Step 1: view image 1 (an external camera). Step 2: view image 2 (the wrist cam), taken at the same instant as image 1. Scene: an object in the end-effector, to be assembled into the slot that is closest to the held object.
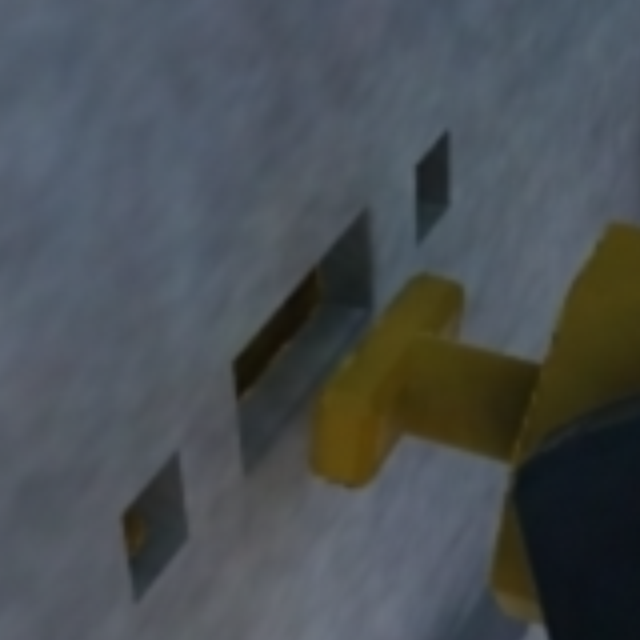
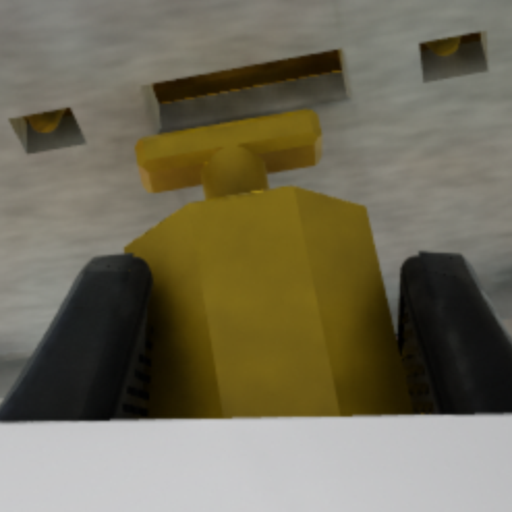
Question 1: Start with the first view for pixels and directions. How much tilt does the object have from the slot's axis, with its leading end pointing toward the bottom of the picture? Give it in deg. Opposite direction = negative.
-4.1

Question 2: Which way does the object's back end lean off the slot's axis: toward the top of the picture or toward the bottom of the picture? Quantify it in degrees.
Down, 4.1°
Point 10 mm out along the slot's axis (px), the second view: (255, 168)

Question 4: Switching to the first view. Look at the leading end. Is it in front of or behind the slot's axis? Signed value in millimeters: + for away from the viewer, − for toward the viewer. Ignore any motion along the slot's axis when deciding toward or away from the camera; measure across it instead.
-2

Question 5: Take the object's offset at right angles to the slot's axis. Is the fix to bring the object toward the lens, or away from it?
Away from the lens, 2 mm.

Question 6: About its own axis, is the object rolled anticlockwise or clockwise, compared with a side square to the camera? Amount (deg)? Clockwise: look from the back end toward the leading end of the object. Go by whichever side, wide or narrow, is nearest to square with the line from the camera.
Anticlockwise, 31.5°
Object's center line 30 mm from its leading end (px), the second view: (273, 393)
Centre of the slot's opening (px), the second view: (246, 95)
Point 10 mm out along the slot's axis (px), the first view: (444, 363)
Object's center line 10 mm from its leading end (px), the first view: (500, 407)
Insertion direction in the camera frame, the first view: [-0.87, -0.22, 0.43]
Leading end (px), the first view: (359, 368)
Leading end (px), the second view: (226, 134)

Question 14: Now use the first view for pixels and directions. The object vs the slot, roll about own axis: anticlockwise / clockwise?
Clockwise
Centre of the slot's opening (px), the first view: (311, 336)
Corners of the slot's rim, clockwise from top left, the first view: (369, 210), (373, 312), (248, 472), (238, 364)
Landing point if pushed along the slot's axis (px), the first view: (294, 354)

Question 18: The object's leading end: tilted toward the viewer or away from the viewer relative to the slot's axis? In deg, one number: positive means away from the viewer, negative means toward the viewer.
-6.6

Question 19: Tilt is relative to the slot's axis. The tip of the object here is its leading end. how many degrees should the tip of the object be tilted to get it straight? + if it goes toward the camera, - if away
-6.6°
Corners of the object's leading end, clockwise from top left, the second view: (132, 134), (316, 102), (316, 134), (140, 164)
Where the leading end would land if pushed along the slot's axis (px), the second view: (222, 98)

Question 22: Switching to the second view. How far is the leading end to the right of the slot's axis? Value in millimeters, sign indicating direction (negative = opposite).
-3

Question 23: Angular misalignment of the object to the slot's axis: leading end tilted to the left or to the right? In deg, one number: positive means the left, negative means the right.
3.7

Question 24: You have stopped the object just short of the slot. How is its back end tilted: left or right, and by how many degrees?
Right, 3.7°
